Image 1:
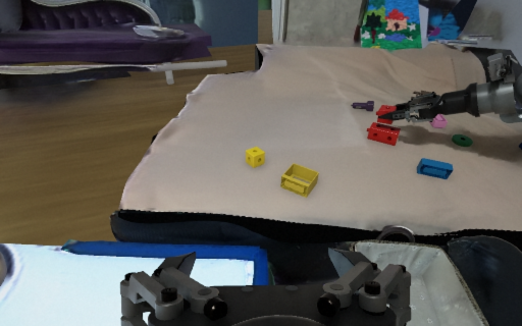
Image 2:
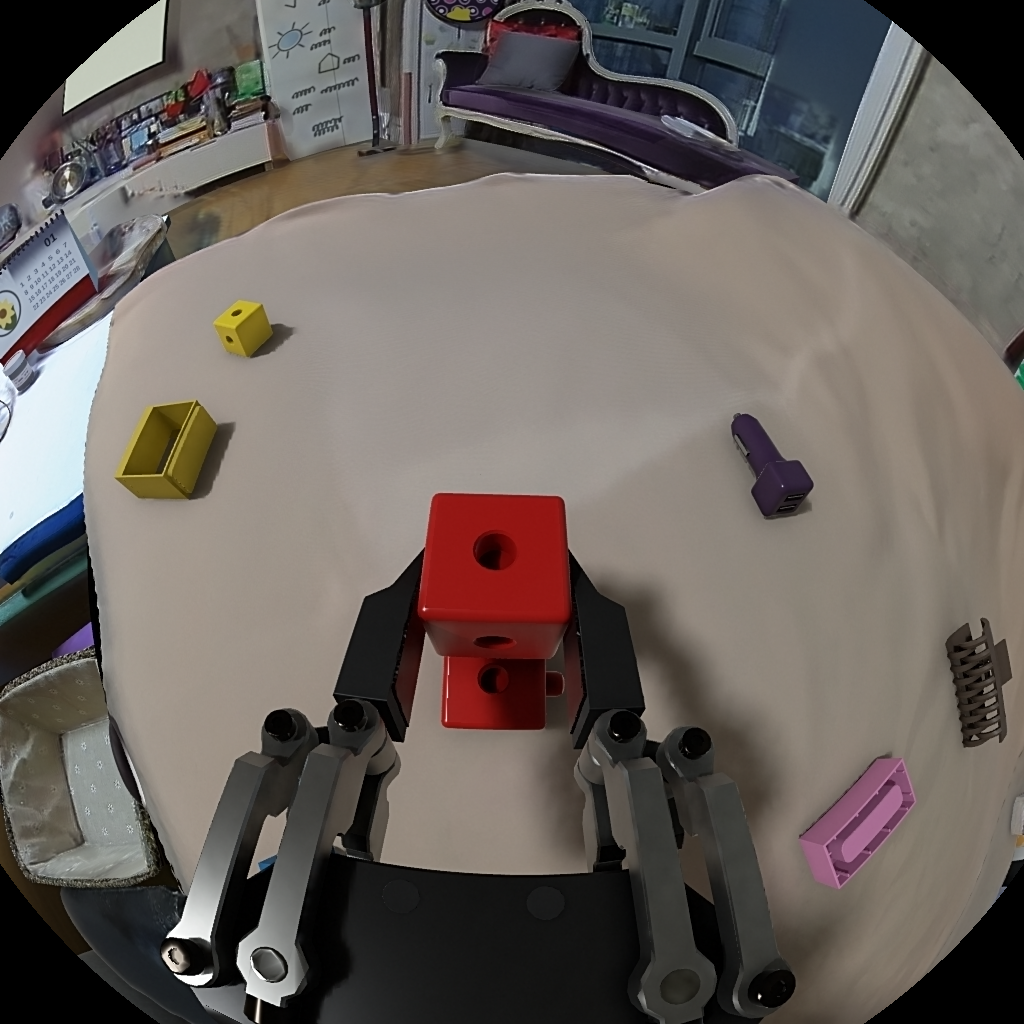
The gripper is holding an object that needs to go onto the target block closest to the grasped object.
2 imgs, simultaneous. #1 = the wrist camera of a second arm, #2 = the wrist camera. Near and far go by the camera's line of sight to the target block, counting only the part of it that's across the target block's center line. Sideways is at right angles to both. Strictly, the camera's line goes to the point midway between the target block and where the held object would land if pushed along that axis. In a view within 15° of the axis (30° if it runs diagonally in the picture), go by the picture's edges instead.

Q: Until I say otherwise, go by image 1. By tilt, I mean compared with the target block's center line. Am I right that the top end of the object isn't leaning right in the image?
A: Yes
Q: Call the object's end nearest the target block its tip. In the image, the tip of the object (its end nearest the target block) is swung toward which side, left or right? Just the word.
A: right
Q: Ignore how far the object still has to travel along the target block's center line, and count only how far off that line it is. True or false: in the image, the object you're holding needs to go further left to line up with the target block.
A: False
